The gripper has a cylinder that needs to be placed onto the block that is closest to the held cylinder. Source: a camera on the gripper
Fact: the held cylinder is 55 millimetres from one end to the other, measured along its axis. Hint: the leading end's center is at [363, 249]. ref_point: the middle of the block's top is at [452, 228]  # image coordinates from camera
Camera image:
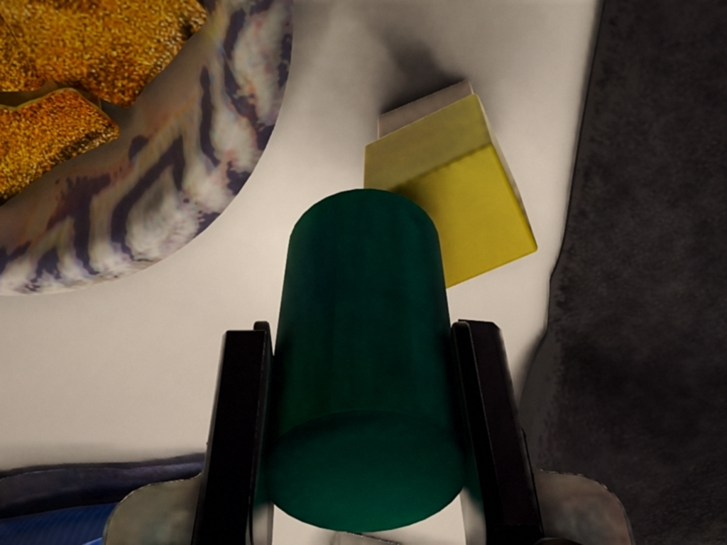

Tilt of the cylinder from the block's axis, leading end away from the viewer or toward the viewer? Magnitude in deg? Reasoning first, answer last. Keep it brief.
If it were straight, the cylinder would be seen about 32° from end-on
It's seen about 38° from end-on
Its tail end leans 38 - 32 = 6° away from the viewer, so its leading end points toward the viewer
Answer: 6° toward
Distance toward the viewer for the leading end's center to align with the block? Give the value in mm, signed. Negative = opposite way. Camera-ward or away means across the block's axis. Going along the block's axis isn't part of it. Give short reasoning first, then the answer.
Leading end at [363, 249], block at [452, 228]
Gap along the axis ≈ 10.1 mm
Pushed straight on, it lands at [363, 224]
Its miss has a component of 16.1 px toward the viewer
Scale that way ≈ 4.01 px/mm
Offset = 16.1 / 4.01 = 4.0 mm
Answer: -4.0
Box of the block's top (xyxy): [360, 142, 539, 302]
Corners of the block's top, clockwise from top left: [360, 200], [493, 142], [539, 254], [416, 302]
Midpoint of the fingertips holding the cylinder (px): [361, 356]
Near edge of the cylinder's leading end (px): [351, 186]
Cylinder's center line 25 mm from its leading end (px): [365, 336]
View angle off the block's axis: 31°
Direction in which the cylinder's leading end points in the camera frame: [-0.01, -0.64, 0.76]
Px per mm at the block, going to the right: 4.7
